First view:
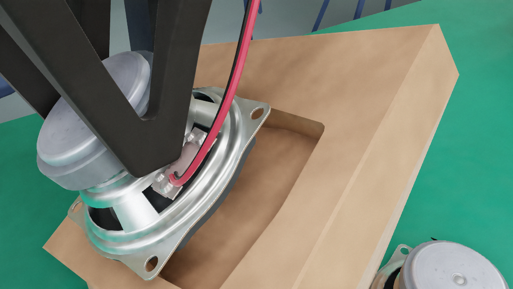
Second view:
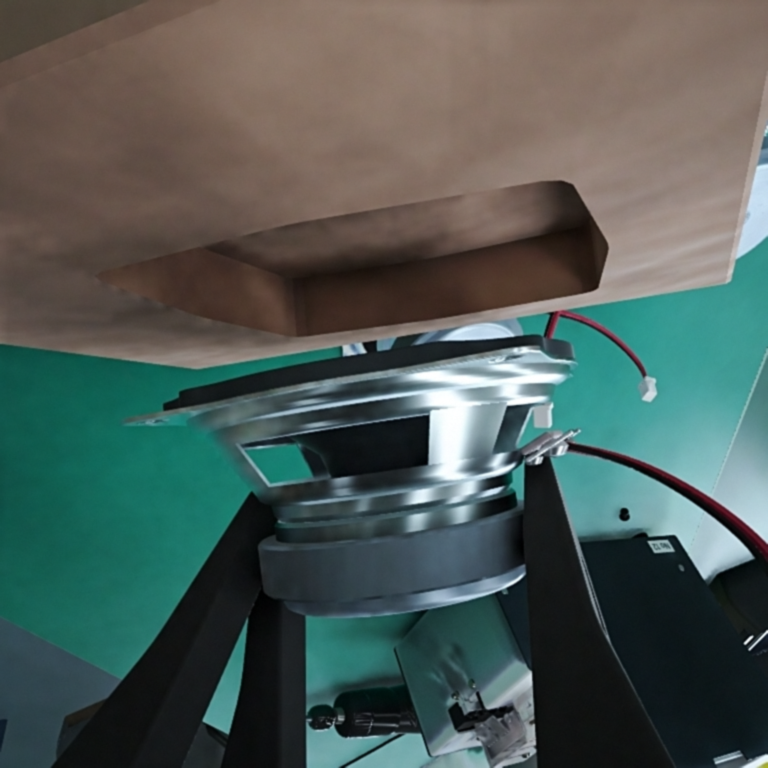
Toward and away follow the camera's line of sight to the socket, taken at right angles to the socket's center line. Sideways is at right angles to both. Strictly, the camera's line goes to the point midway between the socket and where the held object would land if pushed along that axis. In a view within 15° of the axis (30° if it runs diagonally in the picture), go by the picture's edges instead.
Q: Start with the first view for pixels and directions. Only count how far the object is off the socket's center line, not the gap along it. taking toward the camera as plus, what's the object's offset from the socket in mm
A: -3.8 mm
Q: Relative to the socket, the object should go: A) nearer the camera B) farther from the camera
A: A
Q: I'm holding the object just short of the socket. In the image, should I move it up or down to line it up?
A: up
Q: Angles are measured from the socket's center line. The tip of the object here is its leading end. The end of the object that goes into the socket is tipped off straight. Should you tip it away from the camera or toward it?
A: toward
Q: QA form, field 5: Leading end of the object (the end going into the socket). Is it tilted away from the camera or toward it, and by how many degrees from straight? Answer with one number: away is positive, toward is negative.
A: 3°
